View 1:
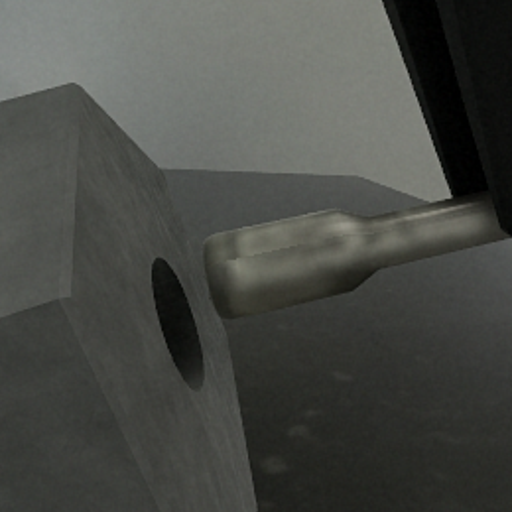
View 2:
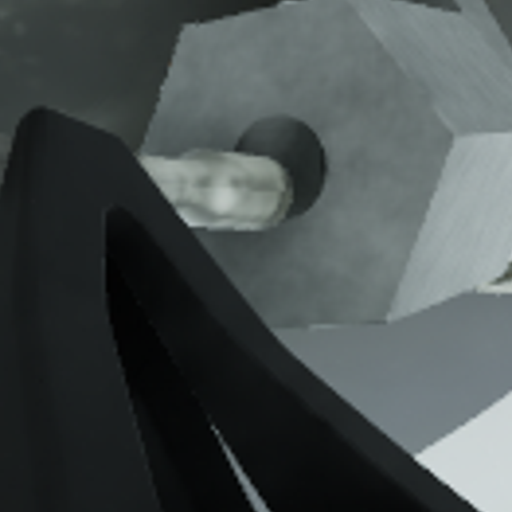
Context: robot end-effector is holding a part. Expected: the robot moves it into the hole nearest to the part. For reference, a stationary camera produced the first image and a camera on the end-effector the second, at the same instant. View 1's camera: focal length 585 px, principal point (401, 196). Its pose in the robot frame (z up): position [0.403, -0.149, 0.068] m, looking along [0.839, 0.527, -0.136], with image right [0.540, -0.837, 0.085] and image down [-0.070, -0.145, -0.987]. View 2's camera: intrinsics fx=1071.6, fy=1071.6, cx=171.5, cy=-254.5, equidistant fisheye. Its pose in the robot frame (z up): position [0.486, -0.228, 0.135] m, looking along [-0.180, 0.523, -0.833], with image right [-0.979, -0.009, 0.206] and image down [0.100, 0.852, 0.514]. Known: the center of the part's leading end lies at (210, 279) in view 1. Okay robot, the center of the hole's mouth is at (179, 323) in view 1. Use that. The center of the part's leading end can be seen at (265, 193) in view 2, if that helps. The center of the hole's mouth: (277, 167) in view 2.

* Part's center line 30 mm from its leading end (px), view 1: (436, 228)
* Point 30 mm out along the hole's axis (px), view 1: (406, 244)
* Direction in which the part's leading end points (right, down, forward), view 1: [-0.96, 0.20, -0.20]
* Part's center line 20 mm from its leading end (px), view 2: (184, 186)
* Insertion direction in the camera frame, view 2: [0.58, 0.30, 0.76]
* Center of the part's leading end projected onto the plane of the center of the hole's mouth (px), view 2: (282, 191)
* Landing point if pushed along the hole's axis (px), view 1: (171, 293)
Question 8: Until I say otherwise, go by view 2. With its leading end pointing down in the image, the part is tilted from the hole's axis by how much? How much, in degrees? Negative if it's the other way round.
5
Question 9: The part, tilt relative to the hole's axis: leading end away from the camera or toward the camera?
Toward
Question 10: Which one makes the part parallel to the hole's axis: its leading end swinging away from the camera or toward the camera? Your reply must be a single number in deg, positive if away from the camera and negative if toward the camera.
3
